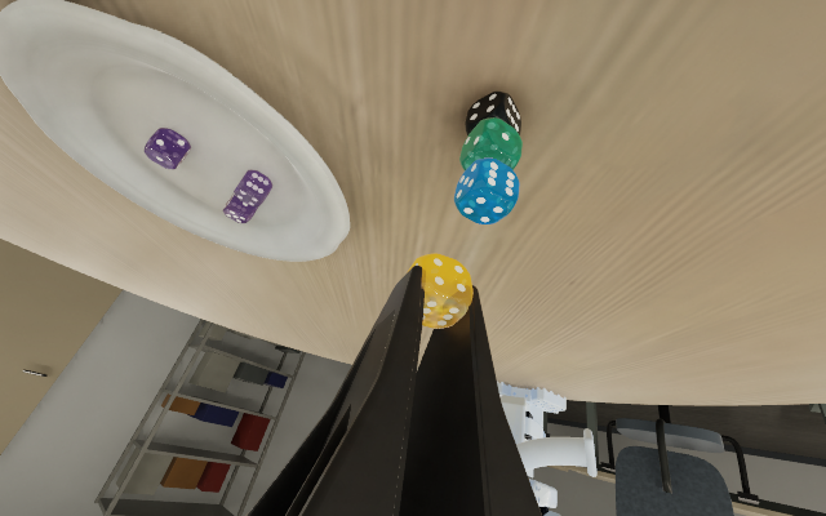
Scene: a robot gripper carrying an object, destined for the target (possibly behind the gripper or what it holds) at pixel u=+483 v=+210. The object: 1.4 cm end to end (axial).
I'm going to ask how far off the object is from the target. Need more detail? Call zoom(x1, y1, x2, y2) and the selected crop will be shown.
zoom(360, 160, 570, 370)
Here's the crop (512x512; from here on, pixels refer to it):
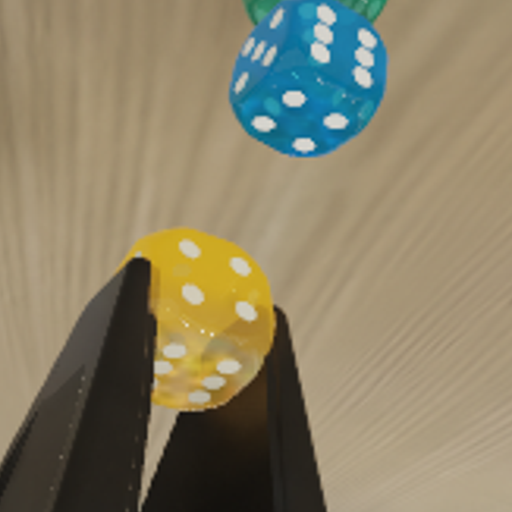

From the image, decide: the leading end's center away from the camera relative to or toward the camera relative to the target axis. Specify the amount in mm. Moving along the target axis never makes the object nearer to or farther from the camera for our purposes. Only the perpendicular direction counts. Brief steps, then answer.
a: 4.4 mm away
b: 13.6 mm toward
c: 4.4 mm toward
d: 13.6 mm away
Leading end at [181, 269], target at [299, 122]
Gap along the axis ≈ 19.8 mm
Pushed straight on, it lands at [213, 131]
Its miss has a component of 23.1 px away from the camera
Scale that way ≈ 5.28 px/mm
Offset = 23.1 / 5.28 = 4.4 mm
So: a

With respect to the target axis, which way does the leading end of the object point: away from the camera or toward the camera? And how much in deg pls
Away, 15°
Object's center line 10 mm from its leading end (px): [185, 342]
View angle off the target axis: 51°
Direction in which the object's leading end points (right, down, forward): [0.01, -0.72, 0.70]
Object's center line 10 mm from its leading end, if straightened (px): [162, 351]
